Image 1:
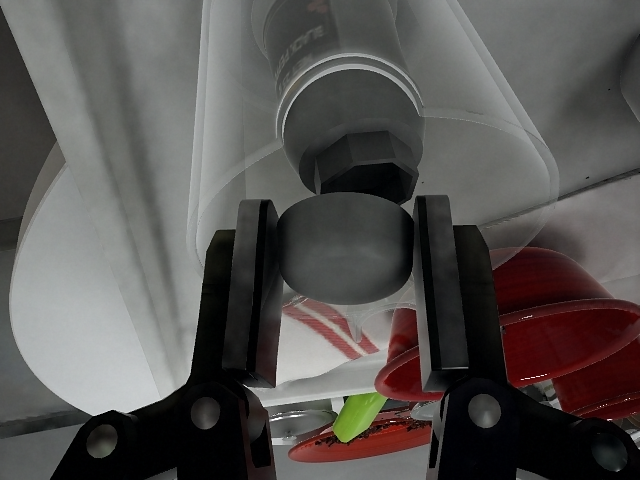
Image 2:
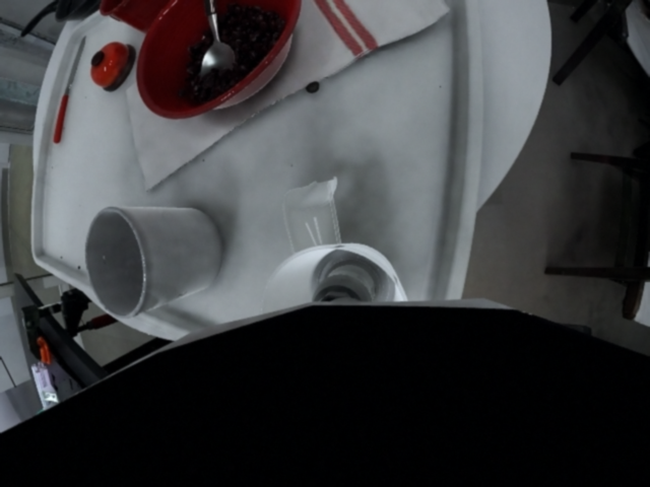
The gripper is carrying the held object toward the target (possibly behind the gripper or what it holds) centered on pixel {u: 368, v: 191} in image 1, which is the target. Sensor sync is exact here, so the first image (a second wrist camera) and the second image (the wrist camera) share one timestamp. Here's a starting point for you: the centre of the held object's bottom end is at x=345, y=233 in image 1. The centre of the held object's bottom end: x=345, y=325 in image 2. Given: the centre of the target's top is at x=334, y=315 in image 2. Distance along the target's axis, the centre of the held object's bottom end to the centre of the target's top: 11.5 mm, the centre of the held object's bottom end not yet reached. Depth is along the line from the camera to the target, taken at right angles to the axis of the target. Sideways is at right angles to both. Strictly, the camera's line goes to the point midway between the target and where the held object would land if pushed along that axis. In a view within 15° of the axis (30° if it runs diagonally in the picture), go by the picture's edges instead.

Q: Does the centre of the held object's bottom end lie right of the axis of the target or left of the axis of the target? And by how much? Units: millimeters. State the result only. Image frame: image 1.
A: Left, 7 mm
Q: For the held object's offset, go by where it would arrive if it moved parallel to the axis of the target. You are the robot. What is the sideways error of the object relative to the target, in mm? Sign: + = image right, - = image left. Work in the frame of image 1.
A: -7 mm
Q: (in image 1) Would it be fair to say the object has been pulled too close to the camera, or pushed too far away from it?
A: pulled
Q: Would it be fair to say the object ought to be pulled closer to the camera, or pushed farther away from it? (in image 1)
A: pushed
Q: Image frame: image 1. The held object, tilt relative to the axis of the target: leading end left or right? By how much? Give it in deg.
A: Right, 10 degrees
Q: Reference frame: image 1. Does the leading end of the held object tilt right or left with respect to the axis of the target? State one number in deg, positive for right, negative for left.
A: 10
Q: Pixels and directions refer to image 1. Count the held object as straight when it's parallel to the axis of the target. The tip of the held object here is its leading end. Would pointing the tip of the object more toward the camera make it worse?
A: No
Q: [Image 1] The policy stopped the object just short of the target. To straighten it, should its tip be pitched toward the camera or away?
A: Its tip should be pitched toward the camera.
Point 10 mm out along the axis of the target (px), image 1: x=376, y=226
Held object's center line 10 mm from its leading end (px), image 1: x=345, y=273
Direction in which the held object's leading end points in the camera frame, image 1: [0.03, -0.85, 0.52]
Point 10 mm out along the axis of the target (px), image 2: x=331, y=321
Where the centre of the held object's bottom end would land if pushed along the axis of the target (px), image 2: x=348, y=318
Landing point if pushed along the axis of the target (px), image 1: x=336, y=192
